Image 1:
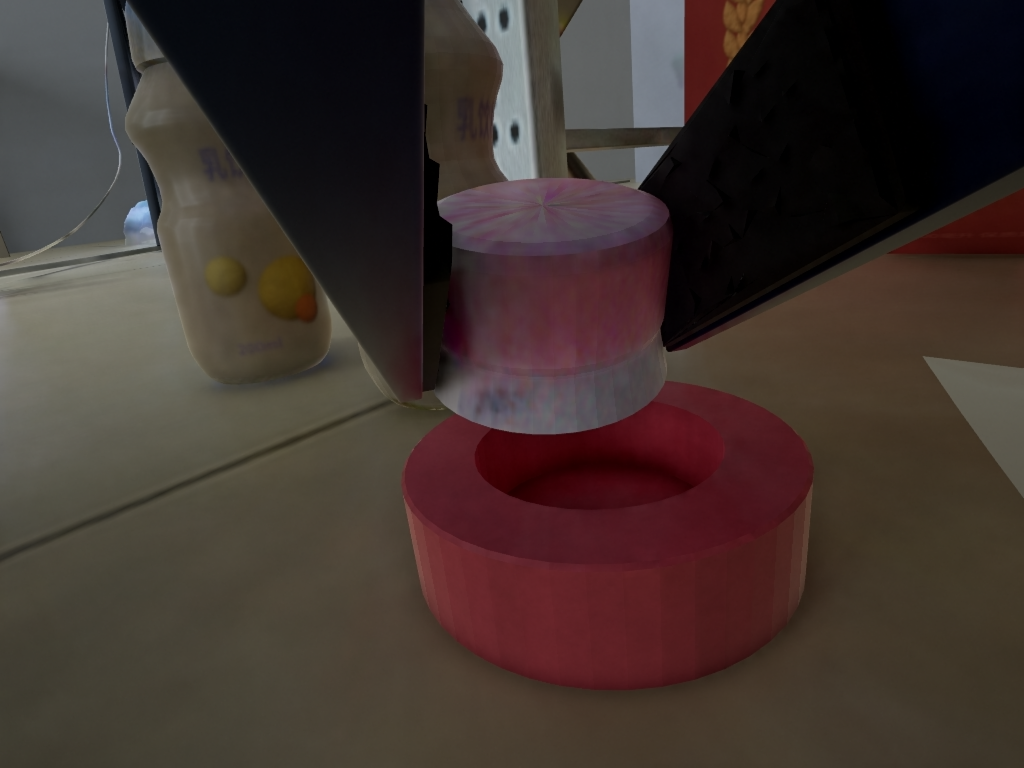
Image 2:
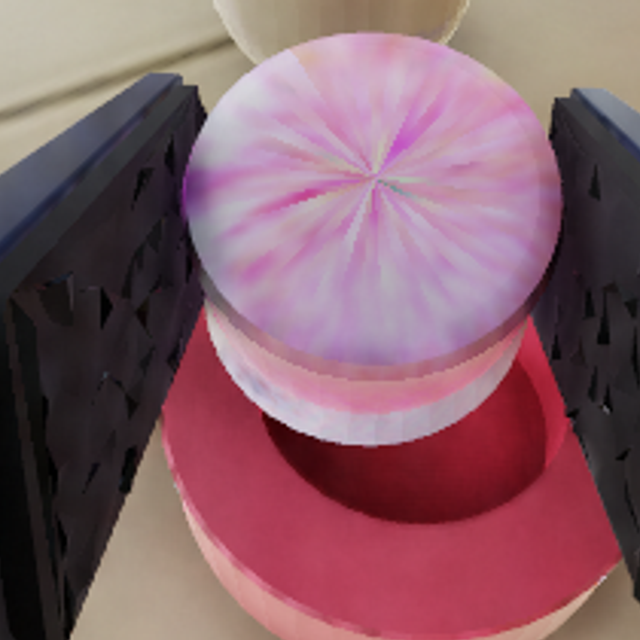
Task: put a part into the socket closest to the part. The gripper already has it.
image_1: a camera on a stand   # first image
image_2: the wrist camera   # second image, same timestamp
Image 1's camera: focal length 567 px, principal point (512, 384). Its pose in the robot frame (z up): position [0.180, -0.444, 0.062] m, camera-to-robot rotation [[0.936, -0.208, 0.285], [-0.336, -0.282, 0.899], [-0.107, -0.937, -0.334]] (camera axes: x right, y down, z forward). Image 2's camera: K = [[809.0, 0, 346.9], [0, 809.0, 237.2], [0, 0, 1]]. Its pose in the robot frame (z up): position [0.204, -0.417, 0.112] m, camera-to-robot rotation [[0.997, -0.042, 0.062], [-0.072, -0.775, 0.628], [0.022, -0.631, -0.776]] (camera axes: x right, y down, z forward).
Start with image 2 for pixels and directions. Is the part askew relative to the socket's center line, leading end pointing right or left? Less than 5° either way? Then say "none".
none

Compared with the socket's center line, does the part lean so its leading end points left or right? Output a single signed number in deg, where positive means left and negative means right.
+1

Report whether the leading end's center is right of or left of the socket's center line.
Left

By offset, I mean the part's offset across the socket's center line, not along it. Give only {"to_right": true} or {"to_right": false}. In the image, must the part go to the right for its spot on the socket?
{"to_right": true}
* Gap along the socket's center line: 15 mm
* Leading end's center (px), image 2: (366, 280)
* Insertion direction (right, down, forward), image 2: [-0.02, 0.63, 0.78]
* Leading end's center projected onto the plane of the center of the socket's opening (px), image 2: (362, 348)
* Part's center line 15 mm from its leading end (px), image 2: (371, 226)
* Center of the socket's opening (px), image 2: (412, 366)
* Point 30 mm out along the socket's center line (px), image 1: (583, 266)
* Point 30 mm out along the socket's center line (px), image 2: (437, 219)
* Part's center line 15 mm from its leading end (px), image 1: (544, 274)
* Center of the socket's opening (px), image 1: (595, 442)

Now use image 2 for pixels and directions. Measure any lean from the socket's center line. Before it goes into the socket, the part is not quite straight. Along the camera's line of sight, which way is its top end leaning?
Toward the camera

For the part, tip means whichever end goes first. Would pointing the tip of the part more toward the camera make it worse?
No
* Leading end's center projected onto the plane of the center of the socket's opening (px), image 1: (553, 444)

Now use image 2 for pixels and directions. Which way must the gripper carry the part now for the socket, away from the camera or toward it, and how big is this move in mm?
Toward the camera, 2 mm.

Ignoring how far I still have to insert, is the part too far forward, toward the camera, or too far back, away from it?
It's too far back.
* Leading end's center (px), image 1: (545, 360)
